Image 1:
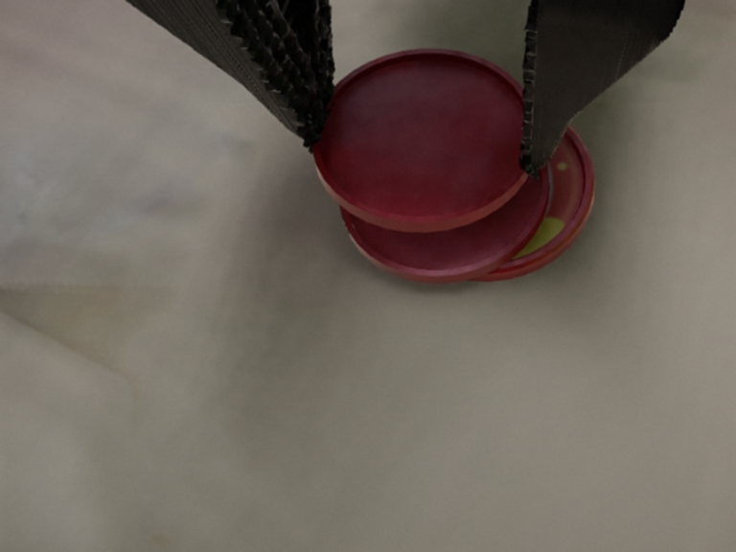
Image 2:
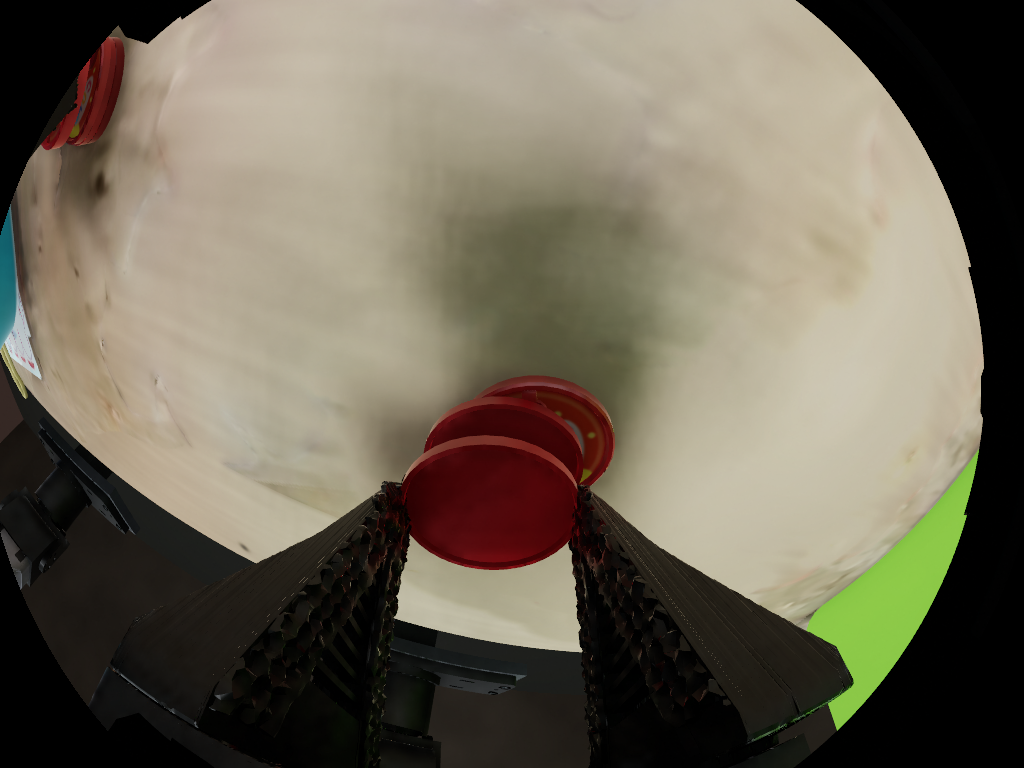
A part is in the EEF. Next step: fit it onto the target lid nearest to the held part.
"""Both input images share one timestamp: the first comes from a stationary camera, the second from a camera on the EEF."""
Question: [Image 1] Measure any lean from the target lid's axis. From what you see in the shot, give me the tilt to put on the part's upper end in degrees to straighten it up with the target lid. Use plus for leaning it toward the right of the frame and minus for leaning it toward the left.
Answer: -6°
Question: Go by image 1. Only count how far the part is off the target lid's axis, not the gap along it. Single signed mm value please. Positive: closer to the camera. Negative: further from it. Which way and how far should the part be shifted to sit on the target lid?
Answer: 1.1
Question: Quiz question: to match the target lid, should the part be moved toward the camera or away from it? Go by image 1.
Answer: Toward it
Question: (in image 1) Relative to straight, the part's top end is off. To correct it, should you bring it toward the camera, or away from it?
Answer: toward
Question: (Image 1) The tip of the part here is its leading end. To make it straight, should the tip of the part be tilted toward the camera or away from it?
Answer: The tip should be tilted 3° away from the camera.
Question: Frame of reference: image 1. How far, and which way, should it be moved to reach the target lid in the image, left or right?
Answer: 2.0 mm right
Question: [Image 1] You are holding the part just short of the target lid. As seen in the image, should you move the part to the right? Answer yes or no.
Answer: Yes
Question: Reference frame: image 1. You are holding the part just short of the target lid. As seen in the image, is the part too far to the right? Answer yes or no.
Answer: No
